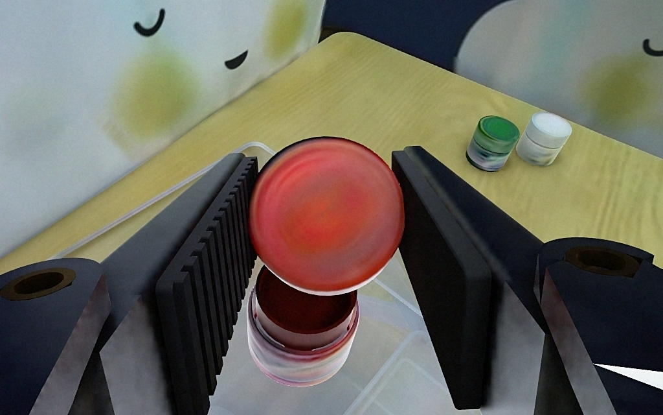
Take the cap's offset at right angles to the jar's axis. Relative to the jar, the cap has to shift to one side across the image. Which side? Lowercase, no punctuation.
left
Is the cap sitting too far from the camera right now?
Yes
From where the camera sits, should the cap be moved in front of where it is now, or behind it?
in front
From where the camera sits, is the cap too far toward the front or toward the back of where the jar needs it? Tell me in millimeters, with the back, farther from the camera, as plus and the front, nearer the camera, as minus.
+0.6 mm
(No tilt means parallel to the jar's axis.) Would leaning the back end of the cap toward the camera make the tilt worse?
Yes
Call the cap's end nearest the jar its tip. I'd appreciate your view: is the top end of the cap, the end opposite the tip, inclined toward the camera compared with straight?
Yes
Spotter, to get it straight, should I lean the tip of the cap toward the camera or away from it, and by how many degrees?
Toward the camera, 30°
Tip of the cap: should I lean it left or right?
Left.
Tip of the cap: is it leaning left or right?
Right.
